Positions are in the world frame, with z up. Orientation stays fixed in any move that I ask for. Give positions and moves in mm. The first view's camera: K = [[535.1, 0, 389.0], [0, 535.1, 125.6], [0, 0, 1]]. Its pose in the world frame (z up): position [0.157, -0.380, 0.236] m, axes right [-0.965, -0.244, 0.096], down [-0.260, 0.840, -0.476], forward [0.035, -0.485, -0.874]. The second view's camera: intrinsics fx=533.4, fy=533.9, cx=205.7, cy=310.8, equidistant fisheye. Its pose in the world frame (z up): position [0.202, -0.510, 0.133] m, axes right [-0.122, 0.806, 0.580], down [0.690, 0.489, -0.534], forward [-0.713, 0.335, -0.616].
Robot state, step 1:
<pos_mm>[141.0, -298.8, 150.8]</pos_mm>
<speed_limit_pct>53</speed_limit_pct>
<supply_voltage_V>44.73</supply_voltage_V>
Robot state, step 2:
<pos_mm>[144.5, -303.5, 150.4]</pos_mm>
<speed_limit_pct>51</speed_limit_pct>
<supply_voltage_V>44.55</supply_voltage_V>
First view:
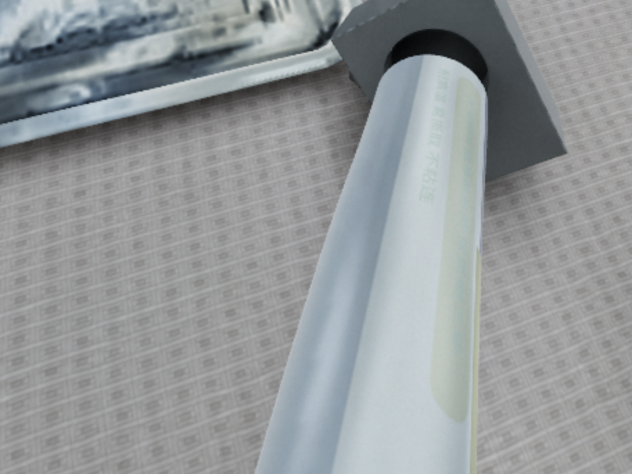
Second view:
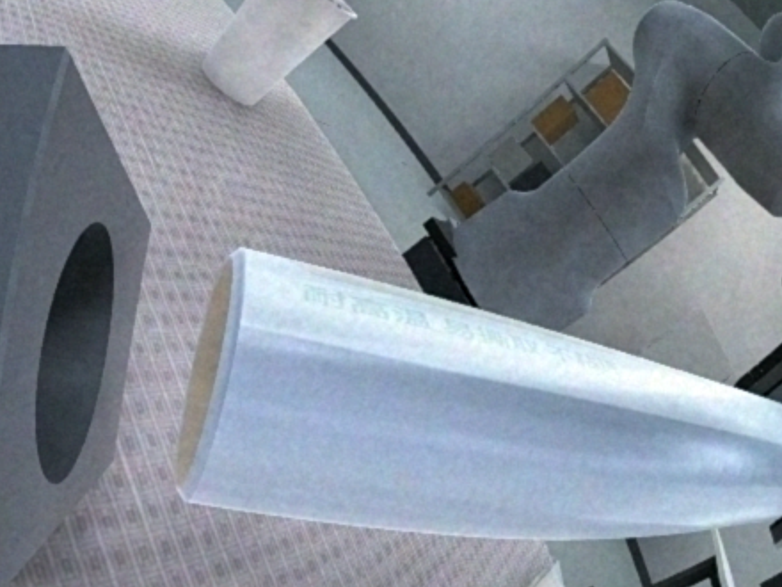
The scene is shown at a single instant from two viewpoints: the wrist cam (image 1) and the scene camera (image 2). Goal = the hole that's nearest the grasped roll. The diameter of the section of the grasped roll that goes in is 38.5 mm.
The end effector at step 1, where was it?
[141.0, -298.8, 150.8]

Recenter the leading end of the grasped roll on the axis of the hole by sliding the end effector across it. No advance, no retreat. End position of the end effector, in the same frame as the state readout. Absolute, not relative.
[144.7, -303.5, 150.3]

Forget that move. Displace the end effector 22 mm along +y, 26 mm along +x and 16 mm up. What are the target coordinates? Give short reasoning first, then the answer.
Now at [144.5, -303.5, 150.4]
Move by [26.0, 22.0, 16.0]
x: 144.5 + 26.0 = 170.5
y: -303.5 + 22.0 = -281.5
z: 150.4 + 16.0 = 166.4
Answer: [170.5, -281.5, 166.4]
